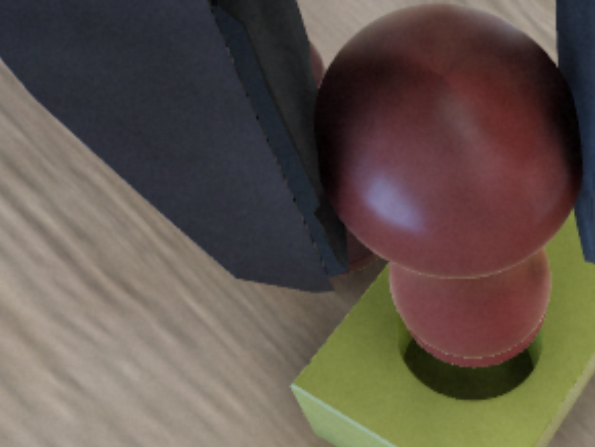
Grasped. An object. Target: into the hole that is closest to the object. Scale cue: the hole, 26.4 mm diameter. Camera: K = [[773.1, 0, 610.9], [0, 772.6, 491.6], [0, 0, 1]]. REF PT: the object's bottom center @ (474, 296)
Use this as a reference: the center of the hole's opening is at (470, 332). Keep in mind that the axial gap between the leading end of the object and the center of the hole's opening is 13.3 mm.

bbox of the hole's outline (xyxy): [396, 267, 543, 400]
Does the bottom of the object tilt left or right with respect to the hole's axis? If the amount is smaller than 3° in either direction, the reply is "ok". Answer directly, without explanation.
right
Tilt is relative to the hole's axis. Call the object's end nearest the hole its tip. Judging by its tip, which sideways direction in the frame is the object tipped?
Right
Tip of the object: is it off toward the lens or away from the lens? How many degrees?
Away from the lens, 9°
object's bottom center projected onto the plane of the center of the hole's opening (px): (472, 332)
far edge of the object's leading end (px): (476, 225)
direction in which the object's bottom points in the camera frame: [-0.12, 0.10, 0.99]
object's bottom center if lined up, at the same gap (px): (472, 296)
